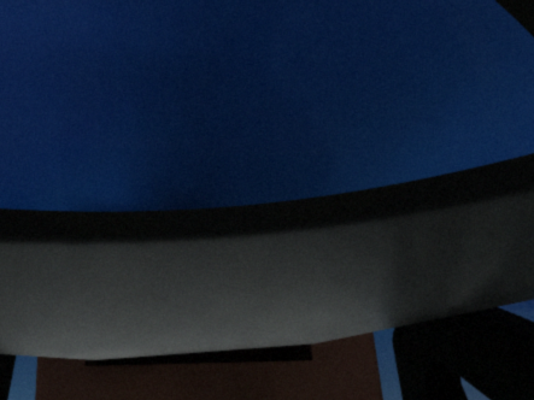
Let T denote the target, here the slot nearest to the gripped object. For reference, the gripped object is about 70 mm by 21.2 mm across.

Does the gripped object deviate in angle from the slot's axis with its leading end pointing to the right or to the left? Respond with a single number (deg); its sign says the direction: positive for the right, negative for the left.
1
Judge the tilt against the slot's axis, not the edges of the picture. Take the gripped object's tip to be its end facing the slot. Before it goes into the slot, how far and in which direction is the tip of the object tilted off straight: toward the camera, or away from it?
15° away from the camera
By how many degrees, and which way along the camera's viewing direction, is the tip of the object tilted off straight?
15° away from the camera
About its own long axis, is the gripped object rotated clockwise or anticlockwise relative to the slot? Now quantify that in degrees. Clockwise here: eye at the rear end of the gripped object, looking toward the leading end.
anticlockwise, 2 degrees
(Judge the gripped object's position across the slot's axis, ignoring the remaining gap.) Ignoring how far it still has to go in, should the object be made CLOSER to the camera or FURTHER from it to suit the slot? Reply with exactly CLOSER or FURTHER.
FURTHER
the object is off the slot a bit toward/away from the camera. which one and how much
toward, 1.8 mm
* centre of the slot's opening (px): (201, 324)
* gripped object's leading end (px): (203, 318)
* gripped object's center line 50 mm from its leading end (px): (205, 295)
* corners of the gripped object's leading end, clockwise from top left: (88, 292), (309, 278), (315, 343), (93, 360)
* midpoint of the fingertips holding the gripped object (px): (208, 314)
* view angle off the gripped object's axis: 6 degrees
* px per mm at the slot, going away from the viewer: 2.8
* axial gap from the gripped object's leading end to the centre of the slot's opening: 11.4 mm
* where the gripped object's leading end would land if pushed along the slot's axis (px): (200, 329)
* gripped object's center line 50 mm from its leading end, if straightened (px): (223, 240)
